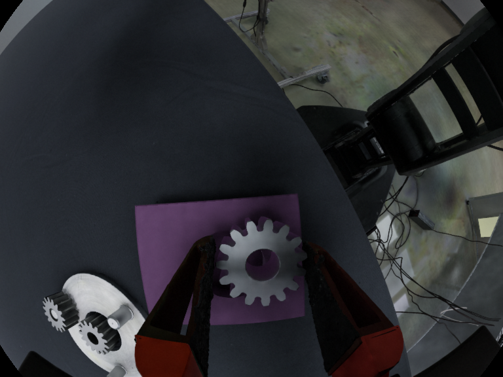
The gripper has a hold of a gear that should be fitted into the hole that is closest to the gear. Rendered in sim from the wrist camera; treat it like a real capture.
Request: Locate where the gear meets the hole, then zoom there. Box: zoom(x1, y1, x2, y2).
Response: zoom(170, 160, 380, 370)
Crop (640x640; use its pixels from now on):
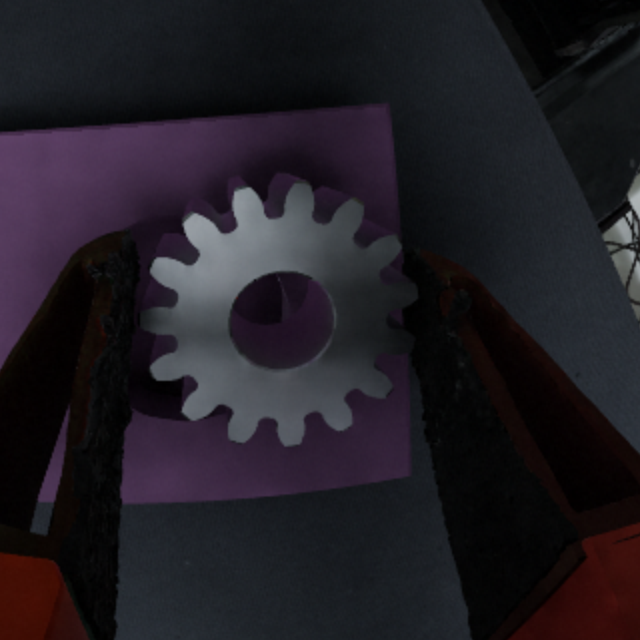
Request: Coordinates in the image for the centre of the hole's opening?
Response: (179, 322)
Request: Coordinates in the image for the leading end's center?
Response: (266, 285)
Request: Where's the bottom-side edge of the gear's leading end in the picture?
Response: (265, 389)
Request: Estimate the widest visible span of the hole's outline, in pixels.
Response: 218
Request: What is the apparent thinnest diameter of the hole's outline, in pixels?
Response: 204
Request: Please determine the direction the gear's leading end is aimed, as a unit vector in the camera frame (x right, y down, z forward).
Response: [-0.07, 0.09, 0.99]
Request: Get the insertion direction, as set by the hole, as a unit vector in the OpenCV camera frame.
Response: [-0.04, 0.13, 0.99]
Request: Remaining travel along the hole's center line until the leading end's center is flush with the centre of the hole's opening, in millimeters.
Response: Can't tell exactly from nearly end-on: probably 12 to 27 mm. A side view would help.
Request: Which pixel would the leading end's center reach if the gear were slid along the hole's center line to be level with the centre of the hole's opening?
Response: (261, 270)
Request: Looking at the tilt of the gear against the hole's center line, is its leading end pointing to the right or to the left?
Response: Left
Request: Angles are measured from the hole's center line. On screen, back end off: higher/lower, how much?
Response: Lower, 2°
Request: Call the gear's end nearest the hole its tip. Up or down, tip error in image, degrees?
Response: Up 2°
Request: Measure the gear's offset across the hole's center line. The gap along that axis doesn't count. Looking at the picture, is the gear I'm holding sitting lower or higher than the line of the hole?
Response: higher
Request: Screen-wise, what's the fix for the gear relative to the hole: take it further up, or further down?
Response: Take it further down on the screen.
